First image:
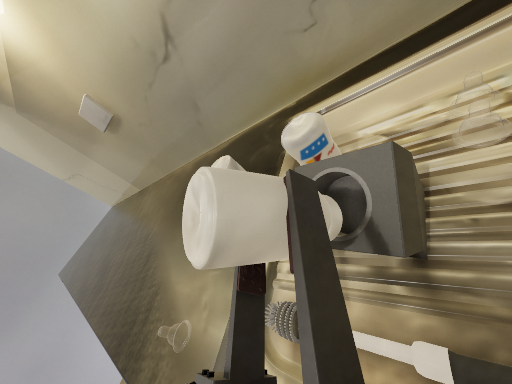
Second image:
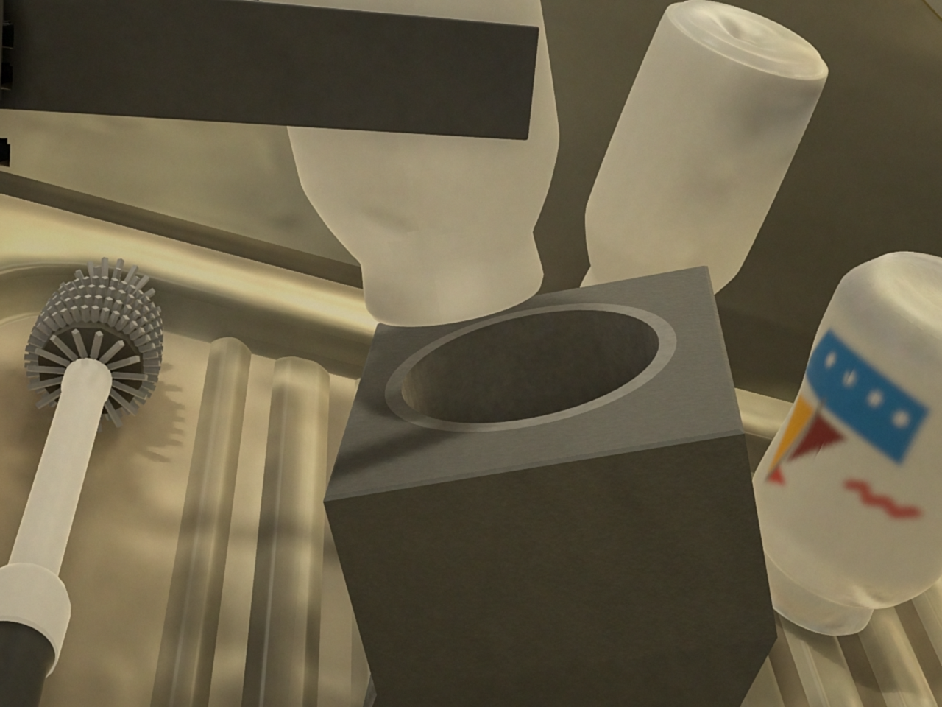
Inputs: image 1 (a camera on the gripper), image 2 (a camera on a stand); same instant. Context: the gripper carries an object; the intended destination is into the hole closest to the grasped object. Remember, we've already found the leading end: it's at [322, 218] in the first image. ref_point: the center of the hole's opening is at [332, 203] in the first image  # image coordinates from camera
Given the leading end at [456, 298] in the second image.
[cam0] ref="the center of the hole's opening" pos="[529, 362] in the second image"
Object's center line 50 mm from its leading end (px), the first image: [271, 217]
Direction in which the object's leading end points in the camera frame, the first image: [0.84, 0.08, 0.54]
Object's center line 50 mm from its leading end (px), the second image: [410, 56]
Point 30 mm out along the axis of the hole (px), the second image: [500, 228]
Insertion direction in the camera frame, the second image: [0.21, 0.90, 0.37]
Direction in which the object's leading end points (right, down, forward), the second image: [0.18, 0.94, 0.29]
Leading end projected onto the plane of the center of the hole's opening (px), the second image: [473, 372]
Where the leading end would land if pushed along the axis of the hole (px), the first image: [333, 218]
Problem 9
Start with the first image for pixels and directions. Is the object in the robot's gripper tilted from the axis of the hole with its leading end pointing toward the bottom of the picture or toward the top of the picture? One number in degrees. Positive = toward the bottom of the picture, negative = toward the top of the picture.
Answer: +1
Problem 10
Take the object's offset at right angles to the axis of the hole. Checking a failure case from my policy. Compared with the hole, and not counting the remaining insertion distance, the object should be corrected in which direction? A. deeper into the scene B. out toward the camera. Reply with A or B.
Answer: A
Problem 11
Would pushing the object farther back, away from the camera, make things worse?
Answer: No
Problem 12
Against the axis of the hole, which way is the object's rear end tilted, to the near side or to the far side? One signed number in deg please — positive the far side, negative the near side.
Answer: +5
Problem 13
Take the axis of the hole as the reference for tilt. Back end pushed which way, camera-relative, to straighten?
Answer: Toward the camera.
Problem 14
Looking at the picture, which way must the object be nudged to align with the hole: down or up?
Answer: Up
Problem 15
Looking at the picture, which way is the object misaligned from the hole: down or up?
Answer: Down
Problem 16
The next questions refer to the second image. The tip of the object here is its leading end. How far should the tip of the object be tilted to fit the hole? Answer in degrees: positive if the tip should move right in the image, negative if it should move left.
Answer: +2°
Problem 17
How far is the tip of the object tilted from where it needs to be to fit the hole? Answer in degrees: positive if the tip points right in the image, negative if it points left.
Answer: -2°
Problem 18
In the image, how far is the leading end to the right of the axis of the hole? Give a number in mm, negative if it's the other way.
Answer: -11.8
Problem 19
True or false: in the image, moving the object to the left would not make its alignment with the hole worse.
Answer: False
